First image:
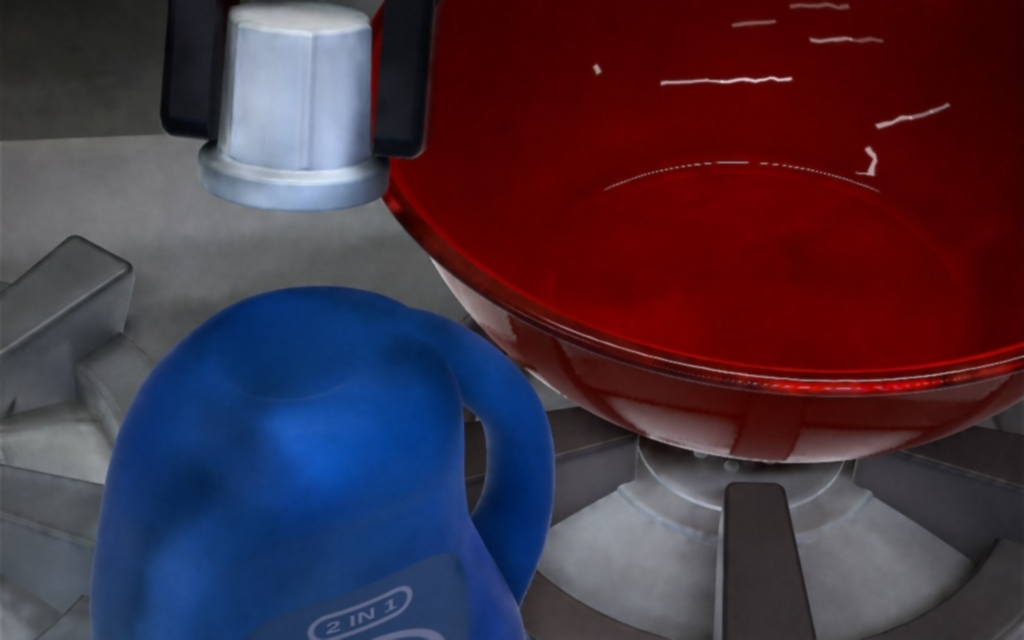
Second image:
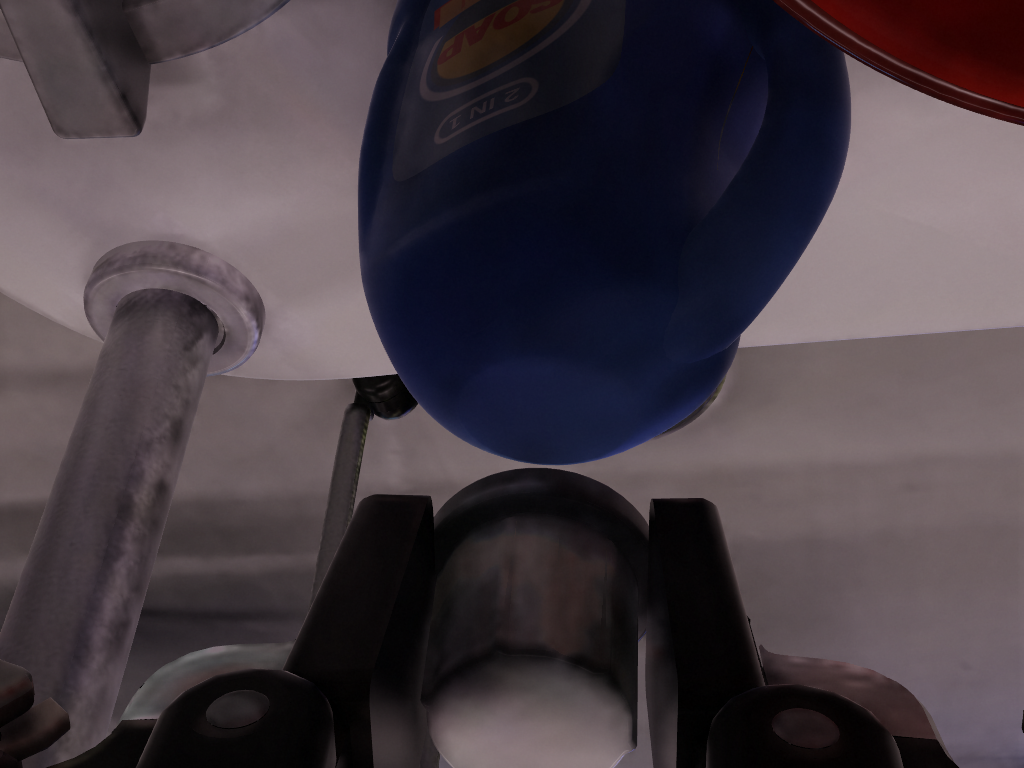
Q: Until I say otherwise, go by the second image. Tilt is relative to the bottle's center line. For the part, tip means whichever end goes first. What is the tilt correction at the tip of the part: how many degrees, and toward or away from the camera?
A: 21° toward the camera
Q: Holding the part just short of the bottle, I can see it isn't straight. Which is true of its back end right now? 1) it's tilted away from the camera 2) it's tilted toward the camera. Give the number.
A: 2
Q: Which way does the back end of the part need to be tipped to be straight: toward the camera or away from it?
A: The back end needs to be tipped away from the camera.
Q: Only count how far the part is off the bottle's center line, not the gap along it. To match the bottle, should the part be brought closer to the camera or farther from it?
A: Farther
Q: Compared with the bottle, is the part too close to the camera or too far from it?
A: Too close
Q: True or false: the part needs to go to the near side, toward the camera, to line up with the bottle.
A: False
